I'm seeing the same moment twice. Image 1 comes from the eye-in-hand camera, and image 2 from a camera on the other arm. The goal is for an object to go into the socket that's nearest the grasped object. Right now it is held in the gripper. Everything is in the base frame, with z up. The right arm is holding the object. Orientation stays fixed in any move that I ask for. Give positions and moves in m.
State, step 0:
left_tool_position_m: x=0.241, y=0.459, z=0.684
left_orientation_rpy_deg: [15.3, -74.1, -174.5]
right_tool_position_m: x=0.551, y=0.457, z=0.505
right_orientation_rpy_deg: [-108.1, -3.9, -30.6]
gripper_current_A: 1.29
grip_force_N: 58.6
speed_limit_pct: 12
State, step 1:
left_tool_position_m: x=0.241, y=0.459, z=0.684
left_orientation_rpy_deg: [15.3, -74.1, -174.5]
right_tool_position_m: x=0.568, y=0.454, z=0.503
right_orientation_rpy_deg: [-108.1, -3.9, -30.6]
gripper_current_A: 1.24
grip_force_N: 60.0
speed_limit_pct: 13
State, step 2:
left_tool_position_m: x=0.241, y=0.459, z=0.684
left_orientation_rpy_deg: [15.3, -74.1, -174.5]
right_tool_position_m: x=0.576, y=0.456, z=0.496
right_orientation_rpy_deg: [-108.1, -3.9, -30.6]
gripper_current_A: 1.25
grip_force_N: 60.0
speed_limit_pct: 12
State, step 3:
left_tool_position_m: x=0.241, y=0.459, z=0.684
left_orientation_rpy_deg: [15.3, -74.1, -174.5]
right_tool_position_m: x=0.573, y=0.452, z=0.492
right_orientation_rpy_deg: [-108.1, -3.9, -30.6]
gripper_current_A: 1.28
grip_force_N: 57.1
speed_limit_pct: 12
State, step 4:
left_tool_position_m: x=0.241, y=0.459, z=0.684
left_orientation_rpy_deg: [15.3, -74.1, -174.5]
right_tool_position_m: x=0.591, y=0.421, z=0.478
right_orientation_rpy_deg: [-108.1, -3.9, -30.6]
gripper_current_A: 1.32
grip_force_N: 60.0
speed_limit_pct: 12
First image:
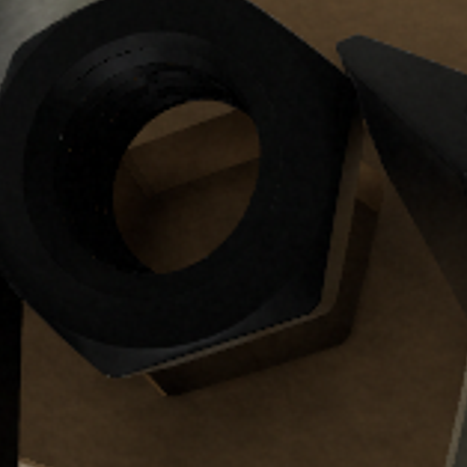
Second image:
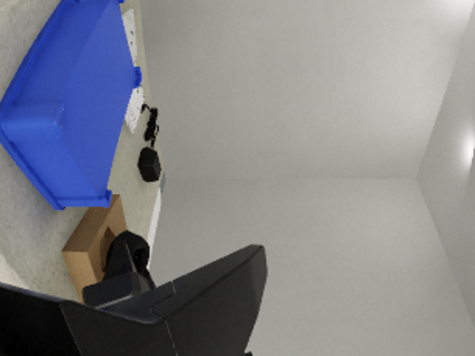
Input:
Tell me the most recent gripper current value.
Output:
1.32 A

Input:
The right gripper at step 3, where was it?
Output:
x=0.573, y=0.452, z=0.492
